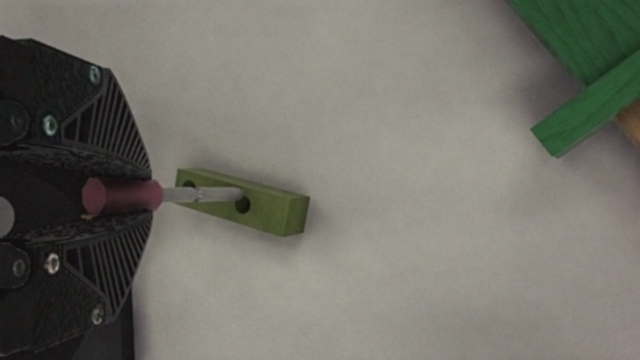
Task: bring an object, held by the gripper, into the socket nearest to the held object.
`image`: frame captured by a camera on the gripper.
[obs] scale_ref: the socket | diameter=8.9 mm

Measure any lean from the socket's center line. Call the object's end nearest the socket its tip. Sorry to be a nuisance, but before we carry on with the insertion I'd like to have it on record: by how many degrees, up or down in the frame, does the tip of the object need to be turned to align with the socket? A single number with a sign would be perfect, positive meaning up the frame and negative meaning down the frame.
+2°
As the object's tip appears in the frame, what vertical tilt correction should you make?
Tip tilted up
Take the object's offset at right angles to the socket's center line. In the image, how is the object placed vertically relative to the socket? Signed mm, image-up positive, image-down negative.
+5 mm
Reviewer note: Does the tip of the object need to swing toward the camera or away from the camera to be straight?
The tip needs to swing 3° away from the camera.
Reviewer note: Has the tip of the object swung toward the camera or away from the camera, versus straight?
The tip has swung 3° toward the camera.
